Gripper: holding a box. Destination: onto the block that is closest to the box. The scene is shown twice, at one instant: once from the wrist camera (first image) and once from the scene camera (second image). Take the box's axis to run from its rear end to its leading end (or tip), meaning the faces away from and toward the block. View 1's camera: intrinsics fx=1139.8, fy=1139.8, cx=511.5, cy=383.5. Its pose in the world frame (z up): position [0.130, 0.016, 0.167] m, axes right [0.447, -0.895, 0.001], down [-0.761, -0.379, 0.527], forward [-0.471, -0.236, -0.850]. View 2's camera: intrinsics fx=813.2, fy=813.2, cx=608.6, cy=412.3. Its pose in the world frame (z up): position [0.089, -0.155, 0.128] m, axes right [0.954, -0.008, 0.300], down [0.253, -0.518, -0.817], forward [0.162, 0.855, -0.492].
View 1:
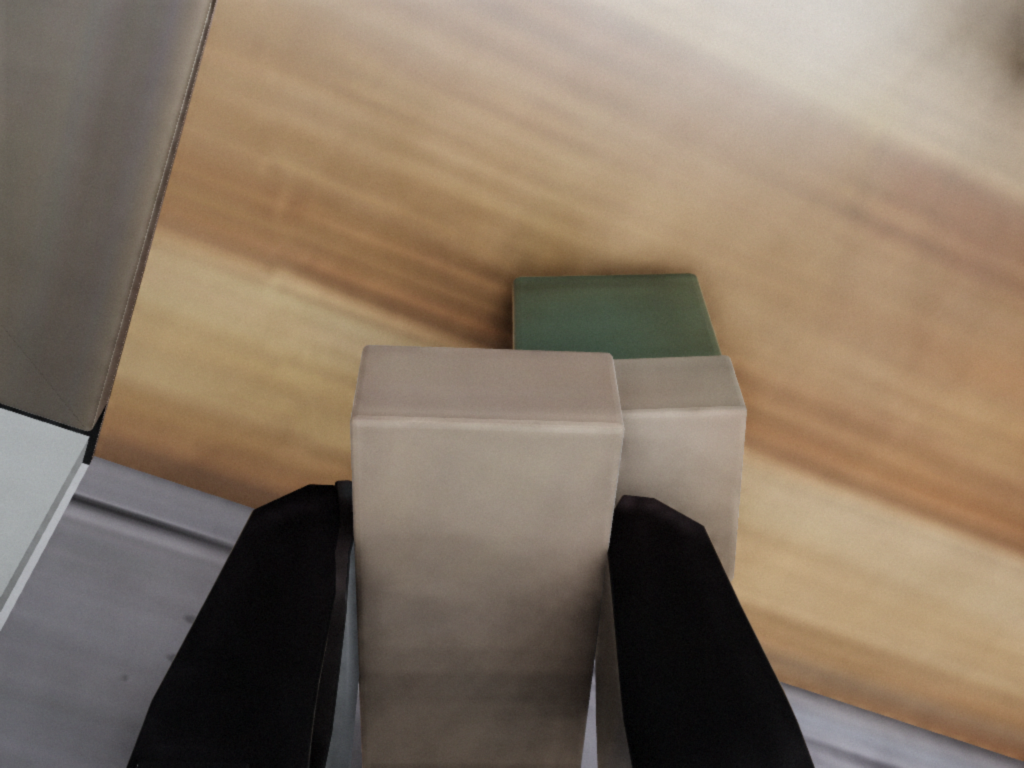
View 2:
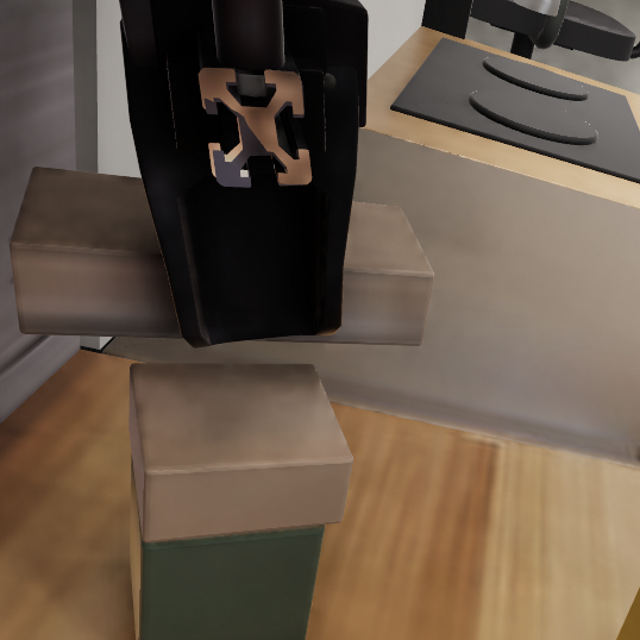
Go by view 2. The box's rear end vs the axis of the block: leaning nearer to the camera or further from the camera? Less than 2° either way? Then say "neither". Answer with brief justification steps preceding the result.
If it were straight, the box would be seen about 62° from end-on
It's seen about 61° from end-on
Its rear end leans 62 - 61 = 1° nearer to the camera, so its leading end points further from the camera
=> neither
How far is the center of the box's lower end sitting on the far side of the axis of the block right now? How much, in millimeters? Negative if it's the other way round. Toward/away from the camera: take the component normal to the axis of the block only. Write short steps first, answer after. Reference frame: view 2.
View 2: leading end at (236, 299), block at (241, 409)
View 1: leading end at (479, 543), block at (633, 504)
Let g be the gap along the axis, d the offset away from view 2's camera, and s the offset to the right in view 2
s ≈ -2.1 mm
In view 2 it looks 19.1 mm out along the axis: 0.82 g + 0.57 d + 0.01 s = 19.1
In view 1 it looks -20.0 mm across the axis (right is positive): -0.95 d + 0.32 s = -20.0
Solving: g = 9.2 mm, d = 20.3 mm
=> 20.3
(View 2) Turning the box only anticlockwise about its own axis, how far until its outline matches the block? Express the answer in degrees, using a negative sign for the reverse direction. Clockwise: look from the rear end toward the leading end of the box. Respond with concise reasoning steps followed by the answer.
Across its leading end, its midline runs from (30, 289) to (406, 308)
Matched to the block, that would run from (29, 297) to (402, 302)
So it's rolled about 5° clockwise
=> 5
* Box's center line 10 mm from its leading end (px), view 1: (478, 599)
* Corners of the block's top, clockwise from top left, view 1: (519, 415), (751, 407), (736, 585), (526, 591)
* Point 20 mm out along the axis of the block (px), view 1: (648, 607)
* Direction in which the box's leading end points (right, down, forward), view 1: [-0.02, -0.56, 0.83]
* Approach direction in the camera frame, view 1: [0.00, -0.53, 0.85]
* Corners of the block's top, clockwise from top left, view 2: (128, 360), (316, 361), (357, 459), (142, 472)
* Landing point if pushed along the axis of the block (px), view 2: (233, 344)
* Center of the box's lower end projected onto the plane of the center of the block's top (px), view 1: (481, 499)
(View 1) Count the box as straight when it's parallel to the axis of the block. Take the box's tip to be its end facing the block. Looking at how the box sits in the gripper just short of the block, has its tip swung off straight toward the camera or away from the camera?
Its tip has swung 2° toward the camera.
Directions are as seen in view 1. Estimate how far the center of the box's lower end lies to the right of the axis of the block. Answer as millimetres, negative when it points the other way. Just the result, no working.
-20.4
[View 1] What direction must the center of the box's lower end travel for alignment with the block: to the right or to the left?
Right
